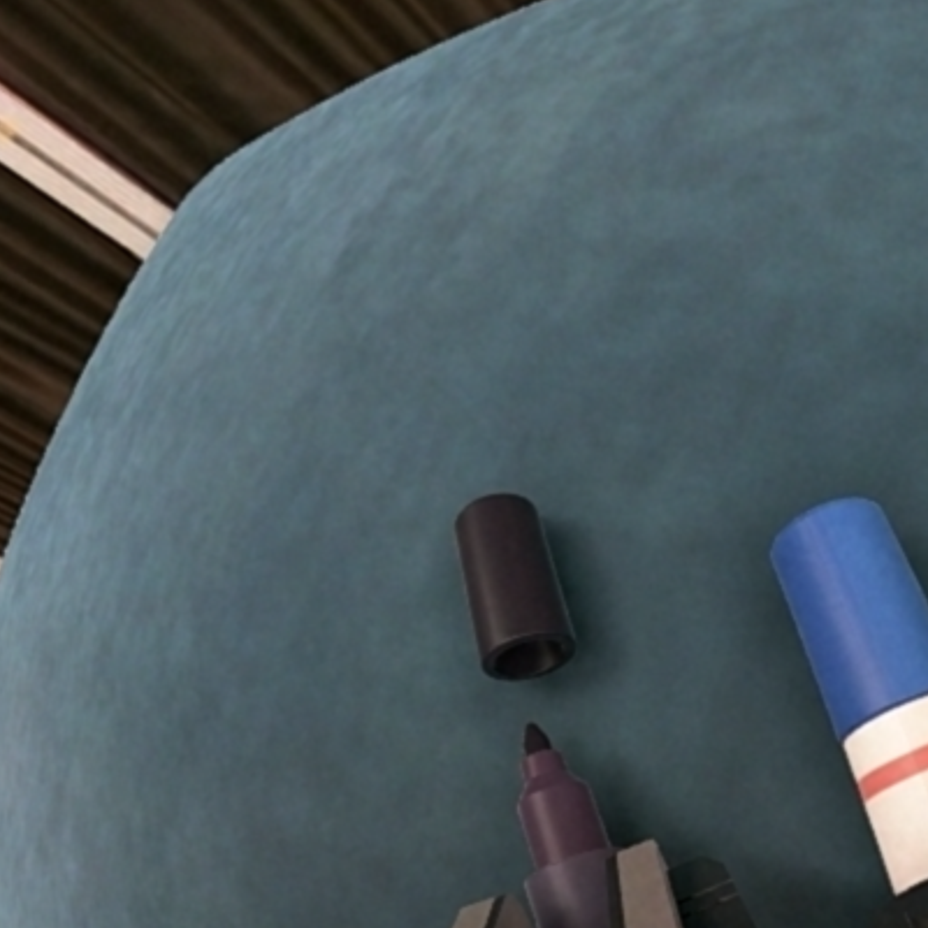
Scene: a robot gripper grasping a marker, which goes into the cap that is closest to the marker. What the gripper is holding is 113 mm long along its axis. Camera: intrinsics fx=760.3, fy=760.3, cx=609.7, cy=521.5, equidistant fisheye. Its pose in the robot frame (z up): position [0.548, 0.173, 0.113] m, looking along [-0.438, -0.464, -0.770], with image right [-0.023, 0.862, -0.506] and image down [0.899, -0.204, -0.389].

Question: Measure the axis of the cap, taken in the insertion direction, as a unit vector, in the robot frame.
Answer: [-0.94, -0.34, 0.00]
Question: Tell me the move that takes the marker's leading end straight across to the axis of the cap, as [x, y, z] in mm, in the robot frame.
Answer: [-0.2, 0.5, -4.2]
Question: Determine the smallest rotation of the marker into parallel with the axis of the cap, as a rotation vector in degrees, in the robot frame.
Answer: [0, 0, -4]
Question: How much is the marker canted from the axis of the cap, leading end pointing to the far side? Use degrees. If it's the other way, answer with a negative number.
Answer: 2.1
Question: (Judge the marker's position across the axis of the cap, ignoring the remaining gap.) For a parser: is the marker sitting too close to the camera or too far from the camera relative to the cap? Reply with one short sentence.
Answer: It is too close to the camera.
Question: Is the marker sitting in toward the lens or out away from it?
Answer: in
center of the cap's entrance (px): (529, 658)
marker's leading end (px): (530, 723)
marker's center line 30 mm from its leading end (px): (585, 894)
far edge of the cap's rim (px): (533, 673)
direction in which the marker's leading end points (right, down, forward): [-0.32, -0.74, 0.59]
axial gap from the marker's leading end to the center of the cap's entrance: 13.4 mm
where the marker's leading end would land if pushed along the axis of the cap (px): (512, 654)
